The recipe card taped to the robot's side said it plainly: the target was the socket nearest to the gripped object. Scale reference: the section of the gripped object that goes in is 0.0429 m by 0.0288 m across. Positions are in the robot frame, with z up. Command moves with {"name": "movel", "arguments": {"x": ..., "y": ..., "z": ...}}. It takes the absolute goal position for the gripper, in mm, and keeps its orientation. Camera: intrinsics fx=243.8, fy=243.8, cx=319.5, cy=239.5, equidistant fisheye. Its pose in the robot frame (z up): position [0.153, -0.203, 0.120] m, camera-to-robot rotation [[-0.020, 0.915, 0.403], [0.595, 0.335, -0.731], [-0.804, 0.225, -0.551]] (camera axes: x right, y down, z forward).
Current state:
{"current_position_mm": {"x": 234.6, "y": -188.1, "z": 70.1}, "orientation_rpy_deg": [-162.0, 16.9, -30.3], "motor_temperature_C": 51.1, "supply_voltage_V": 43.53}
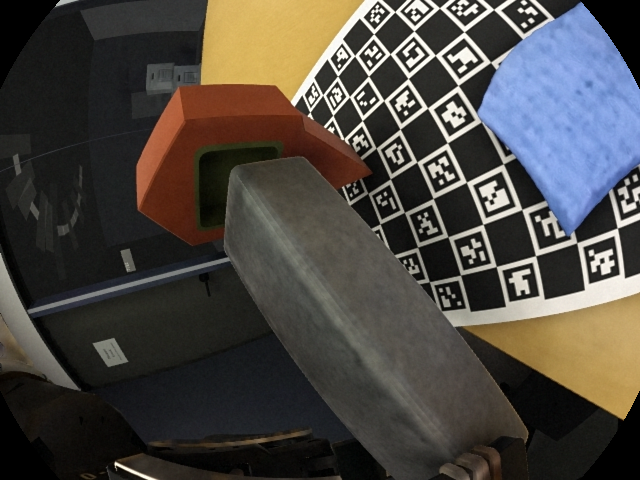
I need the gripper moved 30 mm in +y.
{"name": "movel", "arguments": {"x": 234.6, "y": -158.1, "z": 70.1}}

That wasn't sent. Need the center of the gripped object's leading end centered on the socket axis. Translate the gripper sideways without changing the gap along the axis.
{"name": "movel", "arguments": {"x": 241.0, "y": -192.8, "z": 73.8}}
